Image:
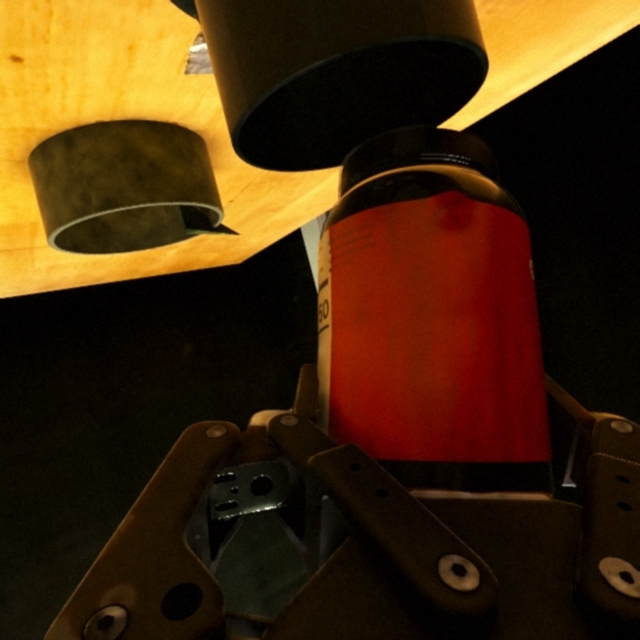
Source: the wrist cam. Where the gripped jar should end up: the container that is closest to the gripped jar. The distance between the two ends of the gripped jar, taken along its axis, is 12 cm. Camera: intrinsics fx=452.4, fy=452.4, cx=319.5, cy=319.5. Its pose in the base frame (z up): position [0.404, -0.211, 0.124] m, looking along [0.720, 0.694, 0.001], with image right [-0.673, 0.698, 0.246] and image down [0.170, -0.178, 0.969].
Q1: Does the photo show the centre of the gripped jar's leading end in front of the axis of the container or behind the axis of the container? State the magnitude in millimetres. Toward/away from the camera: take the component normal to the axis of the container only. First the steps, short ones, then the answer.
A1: Leading end at (414, 174), container at (357, 121)
Gap along the axis ≈ 14.2 mm
Pushed straight in, it lands at (405, 137)
Its miss has a component of 30.8 px away from the viewer
Scale that way ≈ 1.06 px/mm
Offset = 30.8 / 1.06 = 29.1 mm
=> Behind, 29.1 mm

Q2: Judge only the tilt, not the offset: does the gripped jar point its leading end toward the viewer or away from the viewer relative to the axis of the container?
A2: Away

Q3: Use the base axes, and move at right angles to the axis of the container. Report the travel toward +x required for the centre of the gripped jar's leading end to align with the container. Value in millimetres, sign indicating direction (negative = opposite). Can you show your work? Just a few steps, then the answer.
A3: Move to the right ≈ -13.9 mm, along [-0.84, 0.54, 0.00]
Move away from the viewer ≈ -29.0 mm, along [0.54, 0.84, 0.00]
x: -13.9 × -0.84 + -29.0 × 0.54 = -4.0 mm
=> -4.0

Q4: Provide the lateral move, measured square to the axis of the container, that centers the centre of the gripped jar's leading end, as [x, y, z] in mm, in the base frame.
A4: [-3.9, -32.0, 0.0]

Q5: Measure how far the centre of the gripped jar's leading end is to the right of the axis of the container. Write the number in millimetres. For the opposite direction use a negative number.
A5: 13.9

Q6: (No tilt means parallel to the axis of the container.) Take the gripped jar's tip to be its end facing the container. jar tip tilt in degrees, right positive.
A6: 11

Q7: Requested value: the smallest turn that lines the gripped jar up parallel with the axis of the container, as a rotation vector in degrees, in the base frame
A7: [-21, 0, 0]

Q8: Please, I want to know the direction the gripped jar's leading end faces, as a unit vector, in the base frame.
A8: [0.00, 0.35, -0.94]

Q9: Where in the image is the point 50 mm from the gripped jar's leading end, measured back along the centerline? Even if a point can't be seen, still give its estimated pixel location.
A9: (419, 304)

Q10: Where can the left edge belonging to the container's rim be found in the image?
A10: (247, 160)

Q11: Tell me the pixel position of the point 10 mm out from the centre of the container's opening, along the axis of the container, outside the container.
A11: (365, 152)

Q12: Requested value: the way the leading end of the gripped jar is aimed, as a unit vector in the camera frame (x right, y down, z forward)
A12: [0.02, -0.97, 0.25]

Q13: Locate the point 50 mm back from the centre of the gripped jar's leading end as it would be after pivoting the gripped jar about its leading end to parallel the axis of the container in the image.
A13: (447, 305)

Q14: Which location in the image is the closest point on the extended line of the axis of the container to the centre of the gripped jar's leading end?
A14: (368, 164)
